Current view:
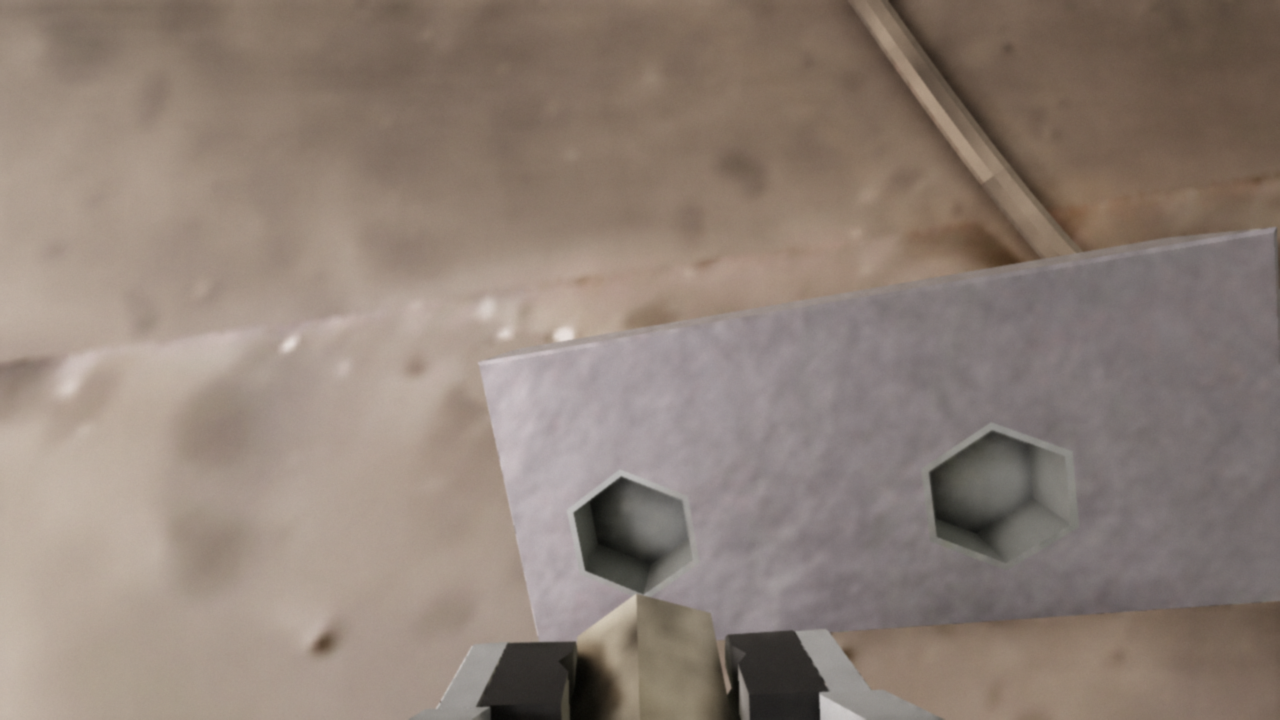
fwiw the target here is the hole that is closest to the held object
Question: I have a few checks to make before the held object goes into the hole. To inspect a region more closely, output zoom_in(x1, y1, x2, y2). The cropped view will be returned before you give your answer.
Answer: zoom_in(520, 330, 910, 720)
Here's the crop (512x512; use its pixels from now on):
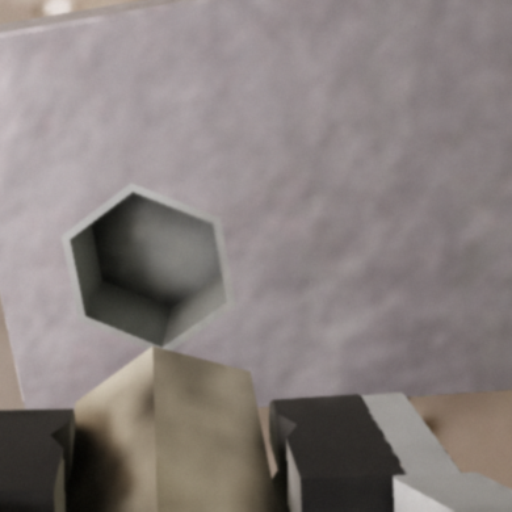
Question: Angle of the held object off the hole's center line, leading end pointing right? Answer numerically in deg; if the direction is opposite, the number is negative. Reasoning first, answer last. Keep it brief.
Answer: Leading end at [172, 426]
10 mm back along its center line: [176, 504]
If it were straight, that would be at [160, 489]
The difference has a component of 19.9 px right
At about 9.61 px/mm, that's 19.9 / 9.61 = 2.1 mm
Its back end leans asin(2.1 / 10) = 12° that way, so its leading end points left
Final answer: -12
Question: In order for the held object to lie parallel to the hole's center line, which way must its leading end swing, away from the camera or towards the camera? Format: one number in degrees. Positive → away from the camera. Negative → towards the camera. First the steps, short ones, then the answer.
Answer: Leading end at [172, 426]
10 mm back along its center line: [176, 504]
If it were straight, that would be at [160, 489]
The difference has a component of 10.7 px away from the camera
At about 8.3 px/mm, that's 10.7 / 8.3 = 1.3 mm
Its back end leans asin(1.3 / 10) = 7° that way, so its leading end points towards the camera
Final answer: 7
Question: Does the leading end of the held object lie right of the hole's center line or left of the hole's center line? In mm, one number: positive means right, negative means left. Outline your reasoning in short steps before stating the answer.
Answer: Leading end at [172, 426], hole at [147, 270]
Gap along the axis ≈ 36.5 mm
Pushed straight in, it lands at [199, 281]
Its miss has a component of 52.6 px right
Scale that way ≈ 5.92 px/mm
Offset = 52.6 / 5.92 = 8.9 mm
Final answer: 8.9
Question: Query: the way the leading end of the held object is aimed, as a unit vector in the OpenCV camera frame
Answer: [-0.03, -0.31, 0.95]
